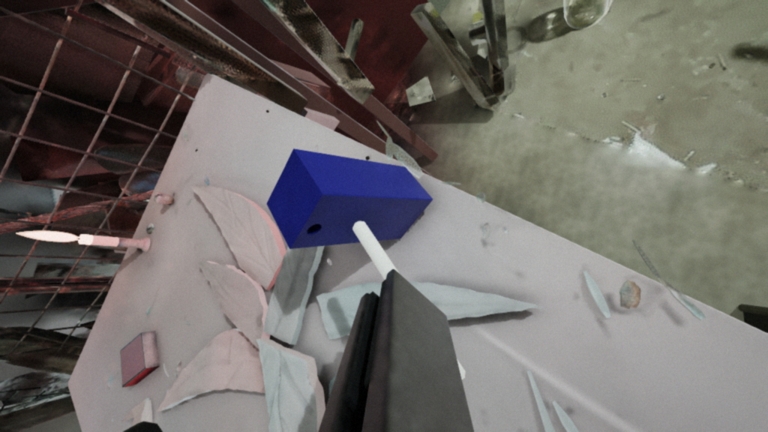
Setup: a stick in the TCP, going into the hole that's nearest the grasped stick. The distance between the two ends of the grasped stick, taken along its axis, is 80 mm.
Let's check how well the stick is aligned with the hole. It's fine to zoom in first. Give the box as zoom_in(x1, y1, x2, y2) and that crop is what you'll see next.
zoom_in(280, 150, 400, 270)
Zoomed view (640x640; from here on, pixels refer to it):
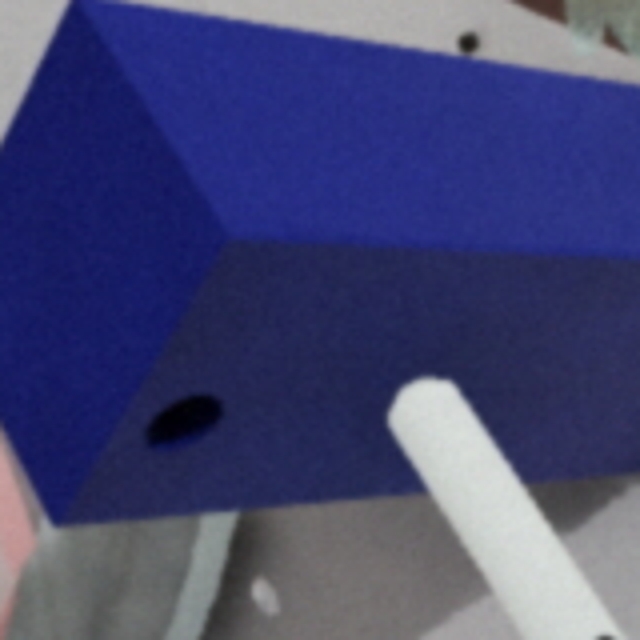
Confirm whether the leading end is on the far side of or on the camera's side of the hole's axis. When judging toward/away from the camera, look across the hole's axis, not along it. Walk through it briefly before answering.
Leading end at x=414, y=393, hole at x=184, y=423
Gap along the axis ≈ 11.5 mm
Pushed straight in, it lands at x=354, y=305
Its miss has a component of 12.5 px towards the camera
Scale that way ≈ 5.77 px/mm
Offset = 12.5 / 5.77 = 2.2 mm
So: camera's side
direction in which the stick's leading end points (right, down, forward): [-0.51, -0.72, 0.47]
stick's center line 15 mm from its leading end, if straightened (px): x=498, y=519
